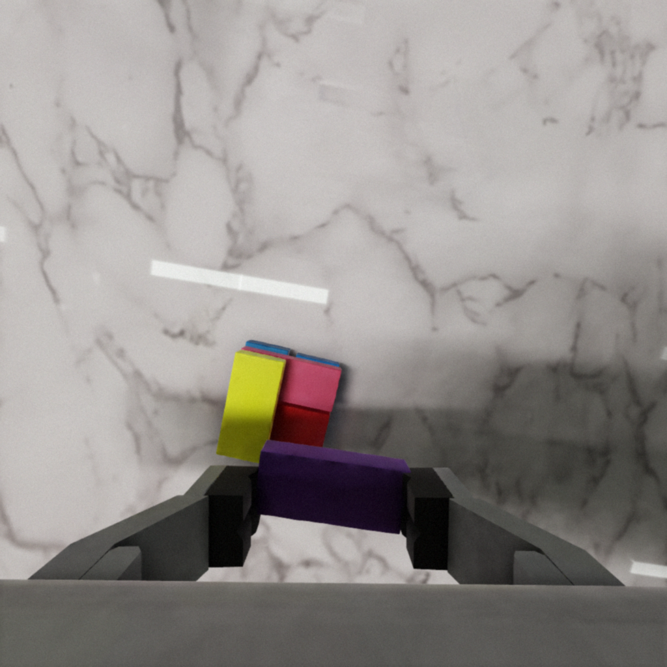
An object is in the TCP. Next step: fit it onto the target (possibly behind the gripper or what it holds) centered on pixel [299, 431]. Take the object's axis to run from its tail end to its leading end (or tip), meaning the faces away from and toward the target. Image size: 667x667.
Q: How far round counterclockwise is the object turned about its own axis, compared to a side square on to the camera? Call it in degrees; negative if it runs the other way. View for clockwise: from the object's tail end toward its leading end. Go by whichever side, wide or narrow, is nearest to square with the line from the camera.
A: -8
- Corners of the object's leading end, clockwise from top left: [266, 438], [405, 458], [394, 516], [258, 497]
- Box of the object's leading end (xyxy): [258, 438, 405, 516]
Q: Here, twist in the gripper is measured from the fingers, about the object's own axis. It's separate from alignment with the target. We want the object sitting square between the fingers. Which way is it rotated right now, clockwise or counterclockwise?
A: Right now it's rotated clockwise, by 8°.
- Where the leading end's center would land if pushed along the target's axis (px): [331, 430]
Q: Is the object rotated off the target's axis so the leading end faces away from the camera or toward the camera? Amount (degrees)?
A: 0°
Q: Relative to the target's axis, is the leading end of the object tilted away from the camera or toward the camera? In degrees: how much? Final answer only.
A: 0°
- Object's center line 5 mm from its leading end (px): [331, 489]
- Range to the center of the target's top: 12.5 cm
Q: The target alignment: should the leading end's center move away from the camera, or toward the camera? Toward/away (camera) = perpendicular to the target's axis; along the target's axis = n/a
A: Away
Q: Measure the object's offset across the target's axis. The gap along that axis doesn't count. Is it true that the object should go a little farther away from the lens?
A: Yes
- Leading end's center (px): [331, 478]
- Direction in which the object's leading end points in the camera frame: [0.00, -0.10, 0.99]
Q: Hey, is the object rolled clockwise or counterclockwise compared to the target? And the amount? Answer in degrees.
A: Counterclockwise, 4°
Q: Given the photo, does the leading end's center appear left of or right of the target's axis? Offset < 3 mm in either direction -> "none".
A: Right
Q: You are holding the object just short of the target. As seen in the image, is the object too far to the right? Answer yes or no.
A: Yes
